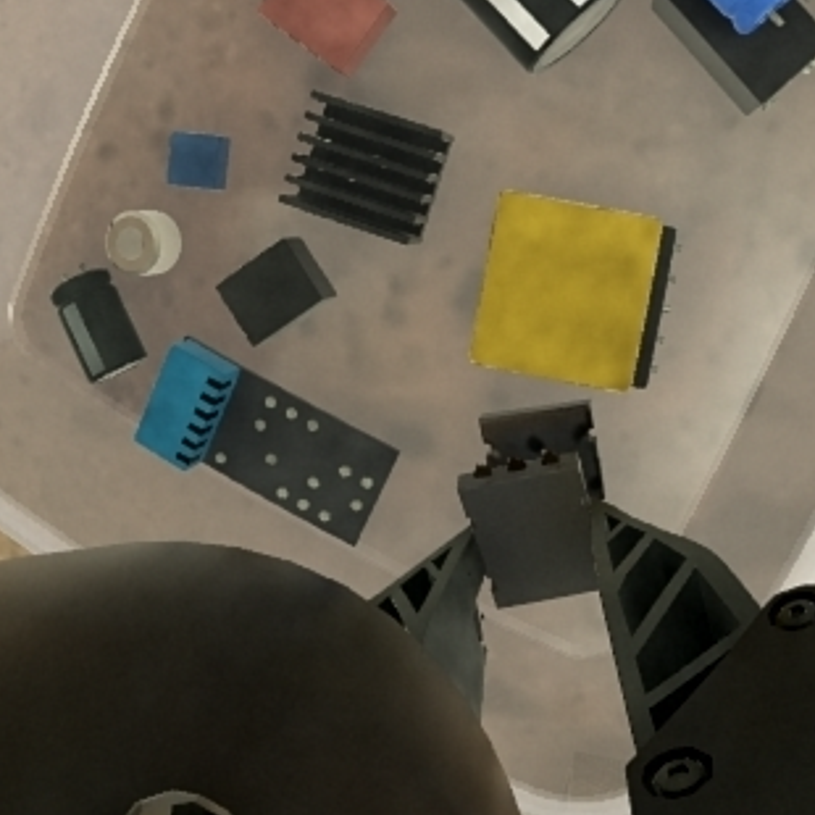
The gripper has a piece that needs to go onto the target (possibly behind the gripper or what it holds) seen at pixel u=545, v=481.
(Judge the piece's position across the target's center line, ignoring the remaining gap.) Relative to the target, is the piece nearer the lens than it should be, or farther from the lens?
Farther
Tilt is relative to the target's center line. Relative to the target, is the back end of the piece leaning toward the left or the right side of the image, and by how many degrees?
Toward the right side, 8 degrees
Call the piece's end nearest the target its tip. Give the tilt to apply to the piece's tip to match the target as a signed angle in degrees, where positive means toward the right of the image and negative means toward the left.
+8°
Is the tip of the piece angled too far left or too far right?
Too far left
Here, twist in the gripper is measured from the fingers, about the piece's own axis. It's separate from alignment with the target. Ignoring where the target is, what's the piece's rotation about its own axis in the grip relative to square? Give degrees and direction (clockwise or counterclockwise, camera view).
2° clockwise
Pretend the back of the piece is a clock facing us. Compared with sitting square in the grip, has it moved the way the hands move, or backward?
It has moved the way the hands move, 2°.
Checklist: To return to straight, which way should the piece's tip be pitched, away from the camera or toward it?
The tip should be pitched 14° away from the camera.
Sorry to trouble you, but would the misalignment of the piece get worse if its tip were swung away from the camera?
No
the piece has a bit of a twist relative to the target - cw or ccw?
ccw
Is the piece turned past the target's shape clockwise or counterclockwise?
counterclockwise
